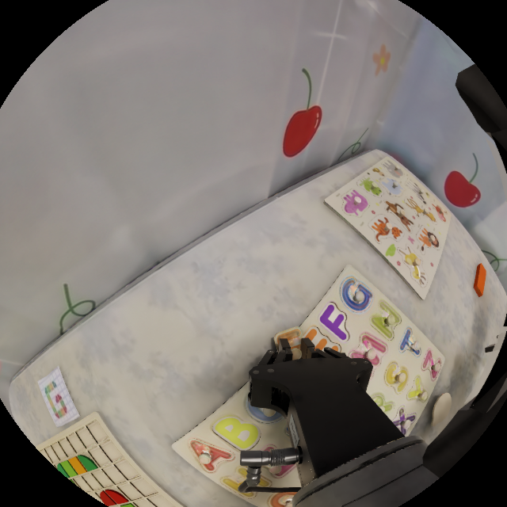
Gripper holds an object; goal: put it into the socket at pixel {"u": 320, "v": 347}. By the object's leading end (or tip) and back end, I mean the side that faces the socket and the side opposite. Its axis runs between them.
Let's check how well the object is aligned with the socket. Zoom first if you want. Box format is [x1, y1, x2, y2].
[190, 280, 350, 440]
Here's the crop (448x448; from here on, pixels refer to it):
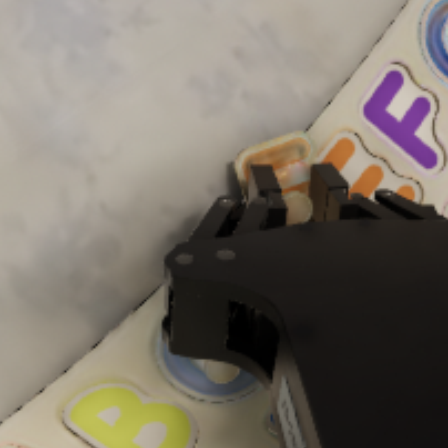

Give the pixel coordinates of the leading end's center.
(290, 198)

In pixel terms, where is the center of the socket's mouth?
(365, 189)

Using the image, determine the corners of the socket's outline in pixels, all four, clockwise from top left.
(343, 121), (430, 190), (386, 255), (294, 185)

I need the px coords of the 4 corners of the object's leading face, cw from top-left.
(228, 154), (307, 124), (349, 237), (271, 270)

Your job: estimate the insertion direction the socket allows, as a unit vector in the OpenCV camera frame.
[-0.05, 0.47, 0.88]

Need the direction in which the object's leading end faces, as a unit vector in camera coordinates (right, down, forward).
[-0.03, 0.40, 0.92]

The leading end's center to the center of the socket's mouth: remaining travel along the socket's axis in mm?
6 mm

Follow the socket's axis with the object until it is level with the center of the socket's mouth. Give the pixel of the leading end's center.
(286, 198)

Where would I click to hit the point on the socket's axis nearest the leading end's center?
(371, 188)

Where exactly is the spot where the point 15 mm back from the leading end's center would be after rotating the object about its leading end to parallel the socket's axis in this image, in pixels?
(301, 197)

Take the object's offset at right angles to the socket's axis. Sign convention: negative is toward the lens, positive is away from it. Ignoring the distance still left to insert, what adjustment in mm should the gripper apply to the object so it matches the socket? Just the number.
31

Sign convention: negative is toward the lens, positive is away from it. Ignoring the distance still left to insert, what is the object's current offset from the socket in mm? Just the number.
-31

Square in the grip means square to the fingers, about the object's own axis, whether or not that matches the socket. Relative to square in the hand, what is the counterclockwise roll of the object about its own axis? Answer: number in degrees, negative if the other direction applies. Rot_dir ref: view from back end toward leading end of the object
+20

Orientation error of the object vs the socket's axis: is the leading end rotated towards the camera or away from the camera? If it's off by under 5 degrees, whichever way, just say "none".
none

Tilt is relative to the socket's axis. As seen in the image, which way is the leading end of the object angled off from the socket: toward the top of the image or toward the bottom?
top

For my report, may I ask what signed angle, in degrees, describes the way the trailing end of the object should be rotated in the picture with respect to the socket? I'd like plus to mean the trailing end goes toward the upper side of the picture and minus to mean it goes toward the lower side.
+5°

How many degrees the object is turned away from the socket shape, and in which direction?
30° clockwise

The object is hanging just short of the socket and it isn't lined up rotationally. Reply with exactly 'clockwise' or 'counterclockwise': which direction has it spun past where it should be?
clockwise

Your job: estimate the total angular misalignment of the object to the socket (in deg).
5 degrees
